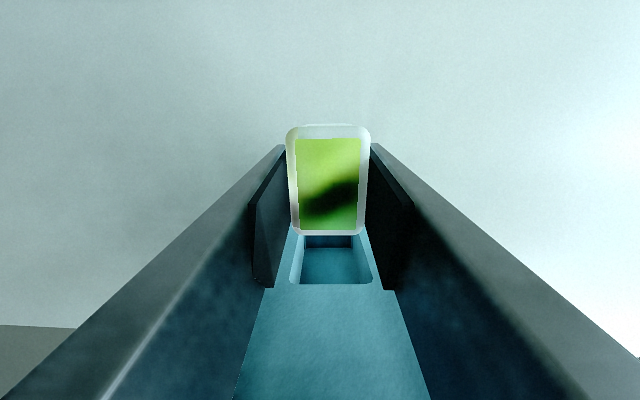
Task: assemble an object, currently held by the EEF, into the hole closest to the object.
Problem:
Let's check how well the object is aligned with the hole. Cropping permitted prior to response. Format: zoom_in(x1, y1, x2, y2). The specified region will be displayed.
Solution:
zoom_in(190, 90, 470, 370)
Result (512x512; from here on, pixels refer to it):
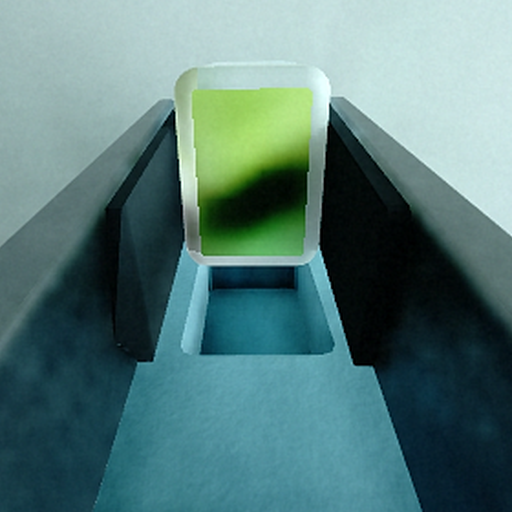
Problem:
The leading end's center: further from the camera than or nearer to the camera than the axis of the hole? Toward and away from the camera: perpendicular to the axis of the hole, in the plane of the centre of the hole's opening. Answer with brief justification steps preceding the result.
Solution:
Leading end at [251, 217], hole at [254, 276]
Gap along the axis ≈ 17.0 mm
Pushed straight in, it lands at [251, 266]
Its miss has a component of 9.7 px further from the camera
Scale that way ≈ 1.71 px/mm
Offset = 9.7 / 1.71 = 5.7 mm
Final answer: further
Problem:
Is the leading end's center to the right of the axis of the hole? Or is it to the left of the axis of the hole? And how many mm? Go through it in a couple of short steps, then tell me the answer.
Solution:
Leading end at [251, 217], hole at [254, 276]
Gap along the axis ≈ 17.0 mm
Pushed straight in, it lands at [251, 266]
Its miss has a component of 2.5 px to the left
Scale that way ≈ 3.22 px/mm
Offset = 2.5 / 3.22 = 0.8 mm
Final answer: left, 0.8 mm
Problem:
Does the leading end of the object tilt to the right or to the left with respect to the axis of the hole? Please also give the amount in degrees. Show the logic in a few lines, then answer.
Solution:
Leading end at [251, 217]
30 mm back along its center line: [250, 116]
If it were straight, that would be at [250, 116]
The difference has a component of 0.7 px to the right
At about 3.68 px/mm, that's 0.7 / 3.68 = 0.2 mm
Its tail end leans asin(0.2 / 30) = 0° that way
Final answer: 0 degrees
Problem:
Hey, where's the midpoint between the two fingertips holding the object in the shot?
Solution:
[251, 156]
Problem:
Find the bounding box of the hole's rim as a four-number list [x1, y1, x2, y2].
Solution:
[178, 230, 338, 355]
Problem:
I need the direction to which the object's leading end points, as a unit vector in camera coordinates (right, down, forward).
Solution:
[0.02, 0.93, 0.37]
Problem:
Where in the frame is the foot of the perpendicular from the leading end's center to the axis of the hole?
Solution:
[253, 225]
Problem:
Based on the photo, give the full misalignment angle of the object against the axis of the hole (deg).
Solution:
1 degree
